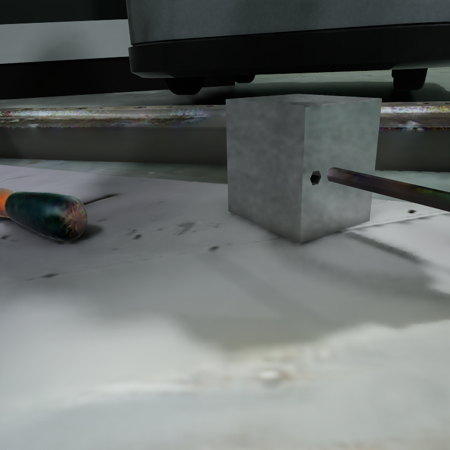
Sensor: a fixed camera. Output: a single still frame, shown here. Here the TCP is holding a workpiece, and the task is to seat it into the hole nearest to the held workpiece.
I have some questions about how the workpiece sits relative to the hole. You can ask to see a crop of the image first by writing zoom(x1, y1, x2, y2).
zoom(270, 90, 400, 220)
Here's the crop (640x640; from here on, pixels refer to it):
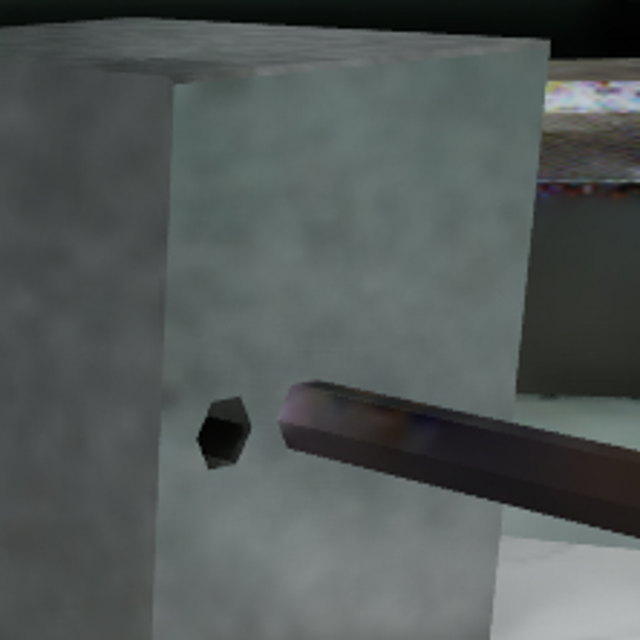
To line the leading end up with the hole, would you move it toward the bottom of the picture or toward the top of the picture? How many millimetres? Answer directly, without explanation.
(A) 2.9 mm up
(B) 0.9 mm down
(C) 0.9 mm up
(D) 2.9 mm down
D
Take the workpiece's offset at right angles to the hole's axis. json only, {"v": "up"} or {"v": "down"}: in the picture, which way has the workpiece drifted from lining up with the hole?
{"v": "up"}
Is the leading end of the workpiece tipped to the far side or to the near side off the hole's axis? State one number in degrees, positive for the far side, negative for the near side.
0
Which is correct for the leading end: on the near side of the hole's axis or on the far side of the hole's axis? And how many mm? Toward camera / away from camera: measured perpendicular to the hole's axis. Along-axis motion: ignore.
1.6 mm to the near side
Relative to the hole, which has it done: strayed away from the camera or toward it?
toward
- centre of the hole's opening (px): [224, 433]
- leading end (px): [301, 414]
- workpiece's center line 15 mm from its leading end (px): [463, 452]
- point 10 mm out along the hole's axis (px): [320, 458]
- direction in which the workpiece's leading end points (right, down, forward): [-0.56, -0.27, 0.78]
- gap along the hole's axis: 8.3 mm
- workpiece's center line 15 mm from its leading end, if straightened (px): [462, 454]
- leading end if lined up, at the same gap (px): [303, 454]
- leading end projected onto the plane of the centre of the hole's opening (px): [221, 394]
